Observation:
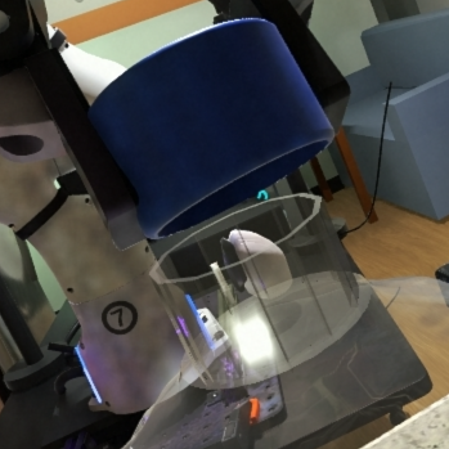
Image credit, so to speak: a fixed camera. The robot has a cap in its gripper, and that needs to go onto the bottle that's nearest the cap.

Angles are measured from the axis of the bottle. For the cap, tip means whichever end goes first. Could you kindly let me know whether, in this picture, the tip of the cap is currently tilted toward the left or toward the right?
The tip is tilted toward the right.

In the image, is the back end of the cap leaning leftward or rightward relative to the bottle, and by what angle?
Leftward, 5°

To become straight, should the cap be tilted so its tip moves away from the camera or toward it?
It should be tilted so its tip moves away from the camera.

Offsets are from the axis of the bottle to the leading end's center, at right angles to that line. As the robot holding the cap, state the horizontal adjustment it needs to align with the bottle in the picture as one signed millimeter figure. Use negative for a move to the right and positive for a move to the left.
+5.1 mm

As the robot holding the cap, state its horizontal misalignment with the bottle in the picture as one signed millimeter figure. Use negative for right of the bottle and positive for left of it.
-5.1 mm

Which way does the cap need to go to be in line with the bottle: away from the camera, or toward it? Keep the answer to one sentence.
It needs to go toward the camera.

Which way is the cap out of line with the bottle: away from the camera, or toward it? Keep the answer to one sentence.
It is out of line away from the camera.
